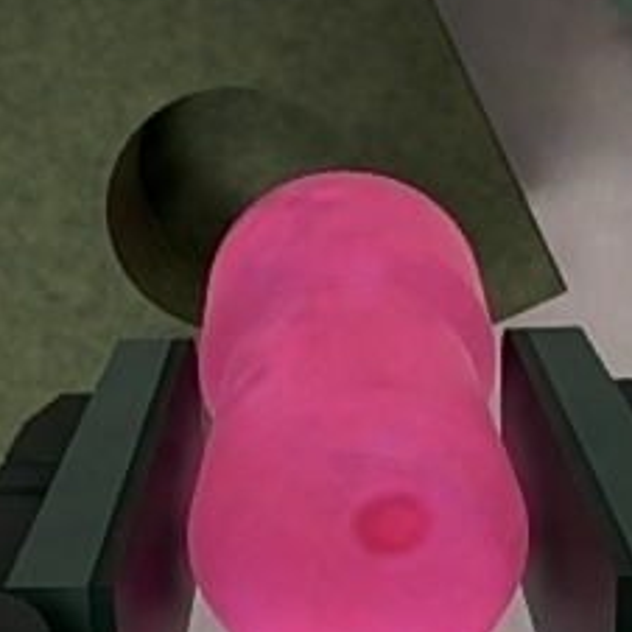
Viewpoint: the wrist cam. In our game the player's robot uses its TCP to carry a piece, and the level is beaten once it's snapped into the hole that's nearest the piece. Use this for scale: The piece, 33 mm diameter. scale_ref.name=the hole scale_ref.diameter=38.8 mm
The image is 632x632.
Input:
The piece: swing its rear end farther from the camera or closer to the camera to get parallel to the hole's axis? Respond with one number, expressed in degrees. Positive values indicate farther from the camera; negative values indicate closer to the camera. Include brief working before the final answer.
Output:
If it were straight, the piece would be seen about 22° from end-on
It's seen about 28° from end-on
Its rear end leans 28 - 22 = 6° farther from the camera, so its leading end points closer to the camera
Final answer: -6

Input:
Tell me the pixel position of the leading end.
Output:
(343, 290)

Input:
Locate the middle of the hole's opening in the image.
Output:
(234, 213)

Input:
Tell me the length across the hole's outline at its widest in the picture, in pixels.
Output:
257

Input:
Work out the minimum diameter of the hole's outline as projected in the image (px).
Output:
245

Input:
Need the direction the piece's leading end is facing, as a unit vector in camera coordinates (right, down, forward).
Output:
[0.01, -0.29, 0.96]

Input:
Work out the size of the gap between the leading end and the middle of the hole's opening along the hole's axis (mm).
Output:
28.1

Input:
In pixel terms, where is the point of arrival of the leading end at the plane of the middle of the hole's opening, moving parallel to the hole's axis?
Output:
(337, 218)
